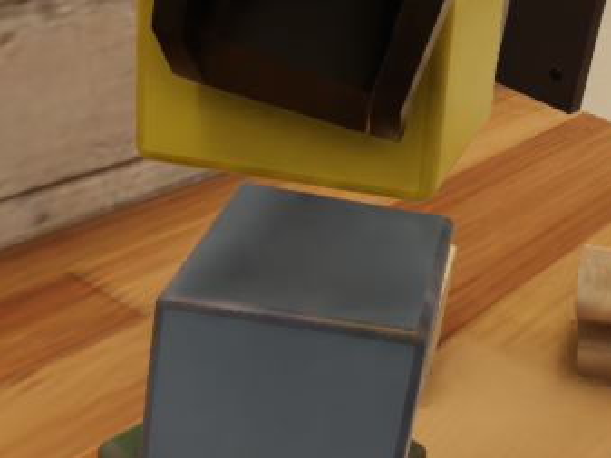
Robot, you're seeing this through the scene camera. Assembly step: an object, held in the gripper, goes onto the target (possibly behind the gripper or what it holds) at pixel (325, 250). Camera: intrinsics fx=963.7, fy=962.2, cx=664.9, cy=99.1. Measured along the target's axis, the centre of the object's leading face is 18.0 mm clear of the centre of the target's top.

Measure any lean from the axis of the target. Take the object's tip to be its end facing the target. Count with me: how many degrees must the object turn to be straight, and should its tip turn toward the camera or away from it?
5 degrees, away from the camera.
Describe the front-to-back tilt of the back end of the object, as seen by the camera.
Leaning away from the camera
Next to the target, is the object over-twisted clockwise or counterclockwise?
clockwise
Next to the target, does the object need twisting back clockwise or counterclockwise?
counterclockwise
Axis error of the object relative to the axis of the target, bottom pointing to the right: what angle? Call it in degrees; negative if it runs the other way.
+4
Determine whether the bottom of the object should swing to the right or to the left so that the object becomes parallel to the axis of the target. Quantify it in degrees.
4° left
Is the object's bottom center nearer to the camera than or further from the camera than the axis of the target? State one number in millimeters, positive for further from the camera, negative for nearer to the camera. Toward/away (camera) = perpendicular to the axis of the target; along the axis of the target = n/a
-6
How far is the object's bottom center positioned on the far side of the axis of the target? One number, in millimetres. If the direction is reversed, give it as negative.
-6
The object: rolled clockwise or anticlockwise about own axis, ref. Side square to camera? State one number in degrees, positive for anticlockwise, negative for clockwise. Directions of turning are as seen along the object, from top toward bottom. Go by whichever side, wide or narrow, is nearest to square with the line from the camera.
-19
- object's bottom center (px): (334, 138)
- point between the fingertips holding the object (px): (336, 61)
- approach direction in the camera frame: [-0.24, 0.91, 0.33]
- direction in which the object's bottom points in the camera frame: [-0.15, 0.95, 0.28]
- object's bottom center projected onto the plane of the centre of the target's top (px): (314, 276)
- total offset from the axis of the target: 6 mm
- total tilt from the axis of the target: 6°
